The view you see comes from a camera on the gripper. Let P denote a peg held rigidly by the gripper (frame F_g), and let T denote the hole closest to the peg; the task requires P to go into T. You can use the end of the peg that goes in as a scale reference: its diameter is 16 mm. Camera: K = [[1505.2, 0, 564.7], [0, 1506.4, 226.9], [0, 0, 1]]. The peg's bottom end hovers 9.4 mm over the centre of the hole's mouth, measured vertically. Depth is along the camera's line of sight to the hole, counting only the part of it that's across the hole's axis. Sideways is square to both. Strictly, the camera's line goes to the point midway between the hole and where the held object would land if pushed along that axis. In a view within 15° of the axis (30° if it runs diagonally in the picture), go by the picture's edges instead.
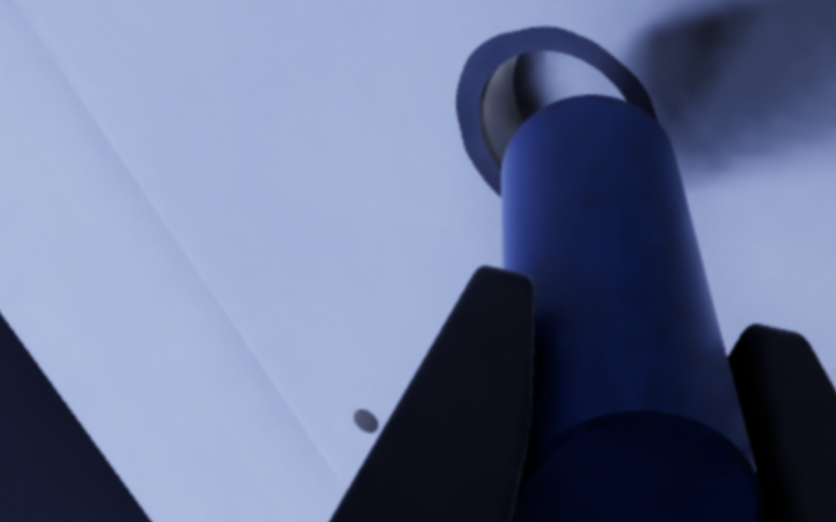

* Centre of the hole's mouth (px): [558, 132]
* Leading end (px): [589, 174]
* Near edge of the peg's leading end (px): [638, 105]
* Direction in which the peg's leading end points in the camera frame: [-0.04, -0.46, 0.89]
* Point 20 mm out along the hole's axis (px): [466, 230]
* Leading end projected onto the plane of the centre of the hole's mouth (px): [626, 129]
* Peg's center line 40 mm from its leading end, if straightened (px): [370, 433]
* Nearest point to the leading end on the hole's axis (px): [517, 175]
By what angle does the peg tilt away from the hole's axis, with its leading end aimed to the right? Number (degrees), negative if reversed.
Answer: -18.1
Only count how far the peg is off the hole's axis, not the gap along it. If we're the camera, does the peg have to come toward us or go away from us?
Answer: away from us
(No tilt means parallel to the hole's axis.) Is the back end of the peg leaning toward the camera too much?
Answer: Yes
